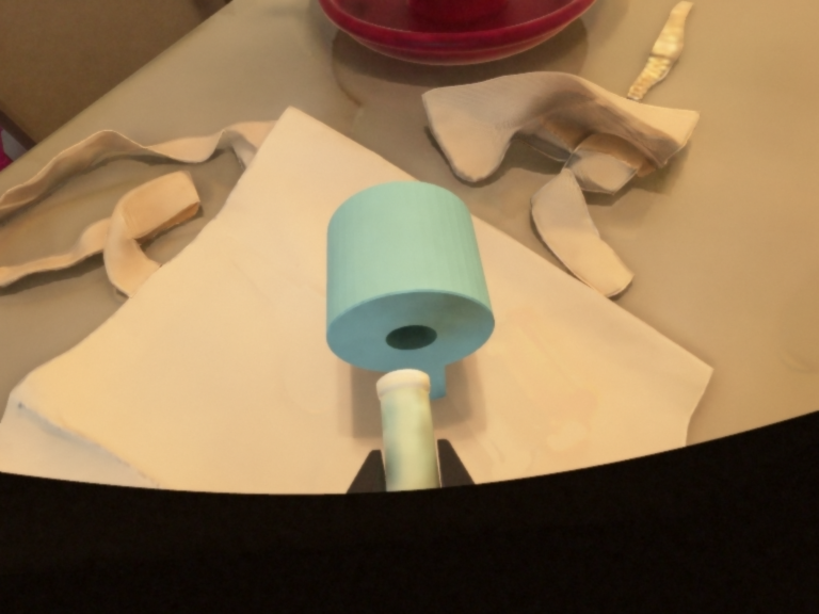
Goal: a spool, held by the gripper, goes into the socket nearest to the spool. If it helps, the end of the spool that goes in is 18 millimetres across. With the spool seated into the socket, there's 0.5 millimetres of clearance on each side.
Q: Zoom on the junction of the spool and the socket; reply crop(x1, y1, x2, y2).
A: crop(260, 250, 560, 550)
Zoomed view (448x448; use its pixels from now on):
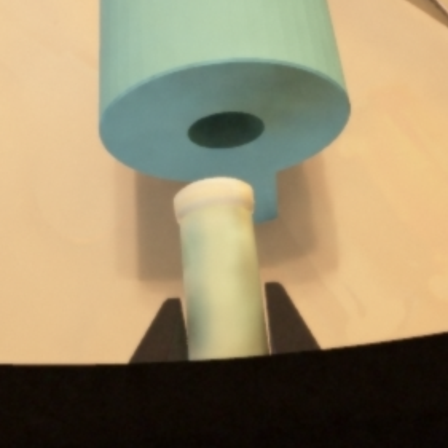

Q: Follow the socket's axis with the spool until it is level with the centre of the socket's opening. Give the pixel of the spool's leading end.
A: (207, 128)

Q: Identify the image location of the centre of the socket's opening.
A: (226, 131)

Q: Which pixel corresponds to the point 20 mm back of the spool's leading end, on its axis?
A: (221, 279)

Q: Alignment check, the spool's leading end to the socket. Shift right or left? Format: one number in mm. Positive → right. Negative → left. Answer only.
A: +4.5

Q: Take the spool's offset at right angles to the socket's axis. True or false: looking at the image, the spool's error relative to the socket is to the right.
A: False

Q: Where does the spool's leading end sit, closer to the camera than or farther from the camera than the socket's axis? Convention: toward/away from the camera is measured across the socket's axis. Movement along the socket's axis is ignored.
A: Closer

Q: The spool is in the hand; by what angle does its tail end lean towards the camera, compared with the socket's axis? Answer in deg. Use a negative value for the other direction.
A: +1

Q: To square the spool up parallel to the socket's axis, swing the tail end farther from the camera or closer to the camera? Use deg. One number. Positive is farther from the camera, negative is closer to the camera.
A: +1

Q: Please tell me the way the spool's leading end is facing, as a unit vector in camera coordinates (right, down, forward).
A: [-0.10, -0.84, 0.54]

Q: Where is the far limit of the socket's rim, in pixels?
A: (227, 148)

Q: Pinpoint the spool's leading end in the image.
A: (212, 192)
